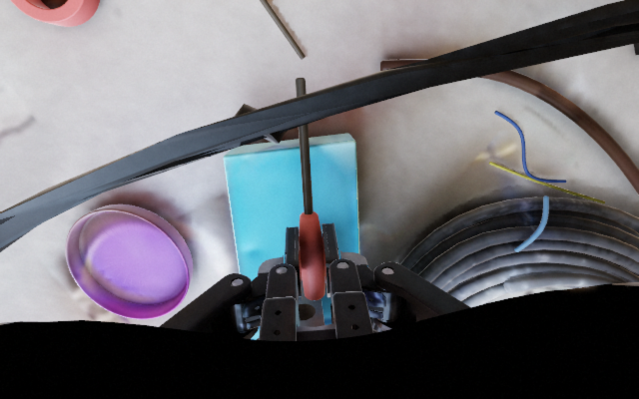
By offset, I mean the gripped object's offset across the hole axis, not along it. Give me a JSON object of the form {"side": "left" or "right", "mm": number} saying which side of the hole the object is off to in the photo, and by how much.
{"side": "right", "mm": 7.8}
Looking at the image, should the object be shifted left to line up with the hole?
Yes
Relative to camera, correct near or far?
Near
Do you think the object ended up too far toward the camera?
No
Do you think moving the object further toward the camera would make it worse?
No
